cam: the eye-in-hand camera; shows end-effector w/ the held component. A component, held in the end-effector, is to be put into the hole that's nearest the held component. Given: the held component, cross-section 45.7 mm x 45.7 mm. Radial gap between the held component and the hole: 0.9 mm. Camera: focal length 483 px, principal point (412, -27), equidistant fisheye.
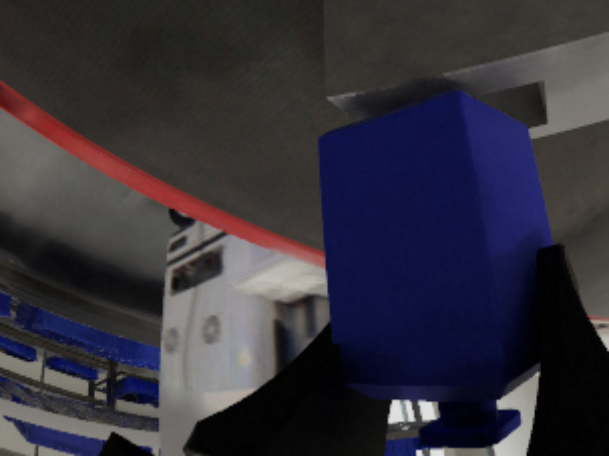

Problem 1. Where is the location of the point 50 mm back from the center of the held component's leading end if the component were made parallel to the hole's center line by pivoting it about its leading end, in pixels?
(449, 299)
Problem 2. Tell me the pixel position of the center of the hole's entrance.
(476, 121)
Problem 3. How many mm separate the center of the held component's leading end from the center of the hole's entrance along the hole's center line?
5.4 mm
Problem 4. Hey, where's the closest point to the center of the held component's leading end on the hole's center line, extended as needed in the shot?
(478, 136)
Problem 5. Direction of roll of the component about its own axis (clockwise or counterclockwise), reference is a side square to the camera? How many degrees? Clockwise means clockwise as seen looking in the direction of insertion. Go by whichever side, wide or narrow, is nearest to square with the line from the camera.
Counterclockwise, 29.7°
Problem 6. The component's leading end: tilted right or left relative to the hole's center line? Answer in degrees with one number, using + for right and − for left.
-0.7
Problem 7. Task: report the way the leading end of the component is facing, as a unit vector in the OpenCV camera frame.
[-0.12, -0.79, 0.60]
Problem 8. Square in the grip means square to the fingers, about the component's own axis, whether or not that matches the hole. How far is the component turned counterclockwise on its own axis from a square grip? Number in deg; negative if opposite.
9.4
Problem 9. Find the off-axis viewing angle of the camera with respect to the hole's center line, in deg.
72.8°
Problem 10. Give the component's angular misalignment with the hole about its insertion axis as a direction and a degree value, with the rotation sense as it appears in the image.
anticlockwise 17.6 deg
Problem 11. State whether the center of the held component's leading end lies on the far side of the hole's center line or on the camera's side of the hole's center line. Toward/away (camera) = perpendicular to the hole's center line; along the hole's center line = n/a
Camera's side
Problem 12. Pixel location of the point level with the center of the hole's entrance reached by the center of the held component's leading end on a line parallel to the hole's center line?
(425, 111)
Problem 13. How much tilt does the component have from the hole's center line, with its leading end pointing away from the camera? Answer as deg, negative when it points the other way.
1.0
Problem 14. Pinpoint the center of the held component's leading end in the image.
(427, 128)
